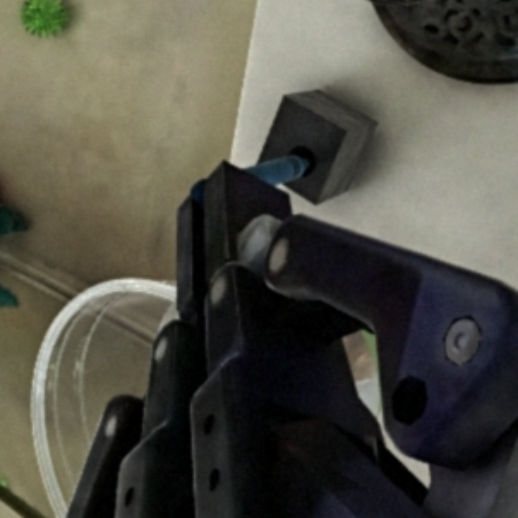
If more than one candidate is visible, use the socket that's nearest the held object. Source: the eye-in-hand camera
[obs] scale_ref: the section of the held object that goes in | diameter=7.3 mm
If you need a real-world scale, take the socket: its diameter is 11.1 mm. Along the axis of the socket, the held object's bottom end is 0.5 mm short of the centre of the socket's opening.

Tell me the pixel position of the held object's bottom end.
(304, 163)

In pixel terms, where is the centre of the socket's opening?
(301, 161)

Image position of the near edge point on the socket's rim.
(314, 156)

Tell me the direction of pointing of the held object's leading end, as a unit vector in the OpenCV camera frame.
[0.33, 0.00, 0.94]

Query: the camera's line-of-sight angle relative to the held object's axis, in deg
19

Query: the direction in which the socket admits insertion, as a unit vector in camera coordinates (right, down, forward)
[0.50, -0.07, 0.86]

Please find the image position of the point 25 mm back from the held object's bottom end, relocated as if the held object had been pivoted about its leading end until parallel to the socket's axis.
(267, 176)

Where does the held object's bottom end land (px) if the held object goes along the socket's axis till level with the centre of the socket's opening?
(305, 163)

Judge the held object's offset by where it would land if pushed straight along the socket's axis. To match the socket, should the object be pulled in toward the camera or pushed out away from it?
Pushed out

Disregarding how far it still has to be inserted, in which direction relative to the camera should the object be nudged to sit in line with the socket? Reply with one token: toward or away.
away

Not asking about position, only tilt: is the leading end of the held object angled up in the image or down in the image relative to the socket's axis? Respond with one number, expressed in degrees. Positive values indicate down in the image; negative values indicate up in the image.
0

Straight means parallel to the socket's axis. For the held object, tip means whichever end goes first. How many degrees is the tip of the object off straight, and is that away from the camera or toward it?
11°, away from the camera
